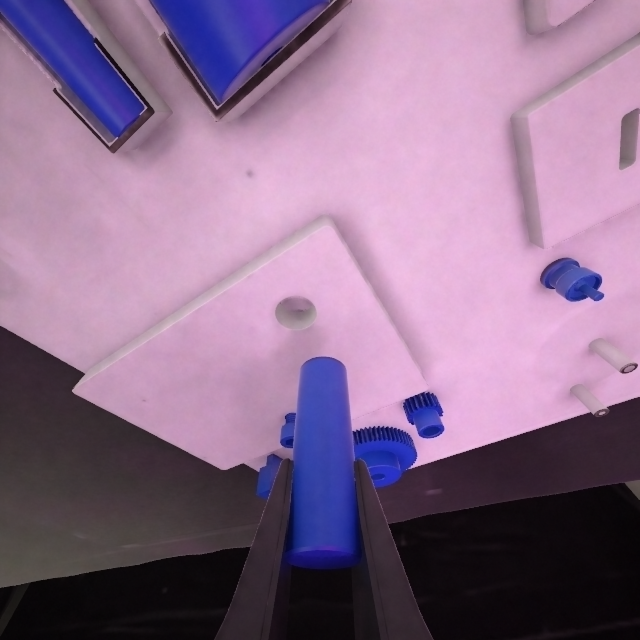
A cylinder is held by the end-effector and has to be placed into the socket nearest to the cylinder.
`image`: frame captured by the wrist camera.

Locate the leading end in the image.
(323, 371)
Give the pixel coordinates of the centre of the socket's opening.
(296, 314)
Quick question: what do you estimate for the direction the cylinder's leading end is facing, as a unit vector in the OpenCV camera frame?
[0.01, -0.61, 0.79]
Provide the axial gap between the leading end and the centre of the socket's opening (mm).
28.7 mm
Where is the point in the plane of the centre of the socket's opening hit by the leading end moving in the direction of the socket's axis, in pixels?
(319, 321)
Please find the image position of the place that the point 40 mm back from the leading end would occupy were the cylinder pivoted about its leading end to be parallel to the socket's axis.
(333, 506)
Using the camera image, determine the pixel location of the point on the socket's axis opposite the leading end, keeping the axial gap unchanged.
(294, 364)
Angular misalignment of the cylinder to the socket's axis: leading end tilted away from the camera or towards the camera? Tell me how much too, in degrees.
towards, 1 degree
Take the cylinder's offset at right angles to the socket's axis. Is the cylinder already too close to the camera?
No
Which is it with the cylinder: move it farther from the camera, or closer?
Move it closer to the camera, 4.0 mm.
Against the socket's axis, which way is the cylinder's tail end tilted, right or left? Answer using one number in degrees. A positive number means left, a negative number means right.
3
